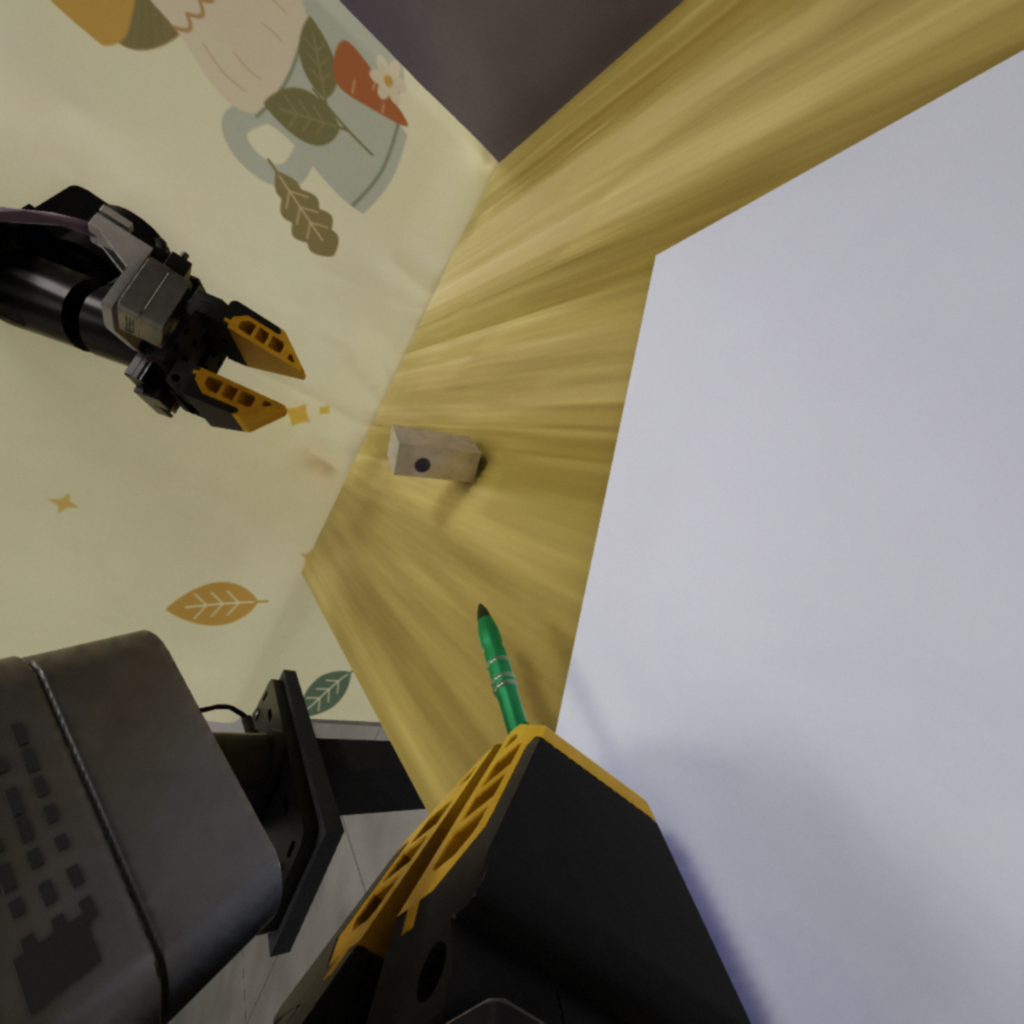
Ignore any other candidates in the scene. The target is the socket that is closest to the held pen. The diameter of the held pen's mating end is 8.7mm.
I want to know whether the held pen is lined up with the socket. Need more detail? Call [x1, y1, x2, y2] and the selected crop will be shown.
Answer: [370, 370, 650, 650]
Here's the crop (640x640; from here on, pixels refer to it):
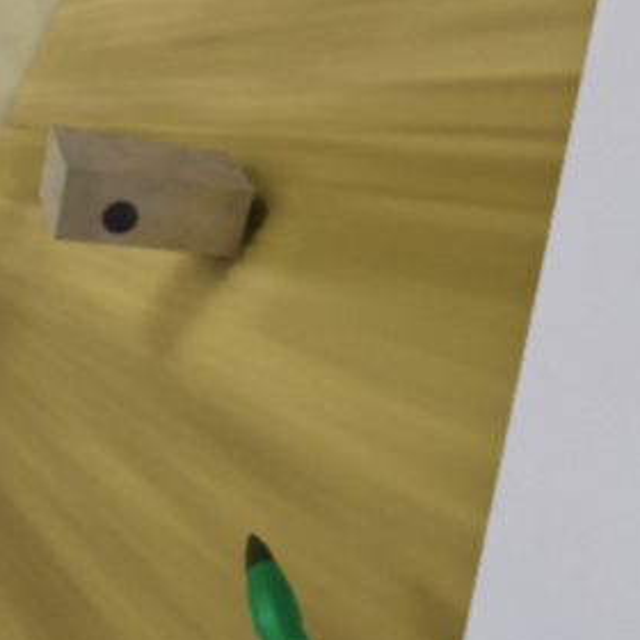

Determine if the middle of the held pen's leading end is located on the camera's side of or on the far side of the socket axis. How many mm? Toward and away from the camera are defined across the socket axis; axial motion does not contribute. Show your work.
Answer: Leading end at (251, 536), socket at (120, 217)
Gap along the axis ≈ 122.7 mm
Pushed straight in, it lands at (123, 232)
Its miss has a component of 15.2 px away from the camera
Scale that way ≈ 3.08 px/mm
Offset = 15.2 / 3.08 = 4.9 mm
Final answer: Far side, 4.9 mm

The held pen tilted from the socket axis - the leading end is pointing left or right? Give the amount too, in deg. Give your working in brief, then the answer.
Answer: Leading end at (251, 536)
10 mm back along its center line: (264, 577)
If it were straight, that would be at (268, 576)
The difference has a component of 4.4 px left
At about 5.6 px/mm, that's 4.4 / 5.6 = 0.8 mm
Its back end leans asin(0.8 / 10) = 5° that way, so its leading end points right
Final answer: Right, 5°

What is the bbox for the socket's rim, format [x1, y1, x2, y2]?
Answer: [101, 201, 138, 234]

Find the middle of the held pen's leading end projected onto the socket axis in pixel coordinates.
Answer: (248, 519)
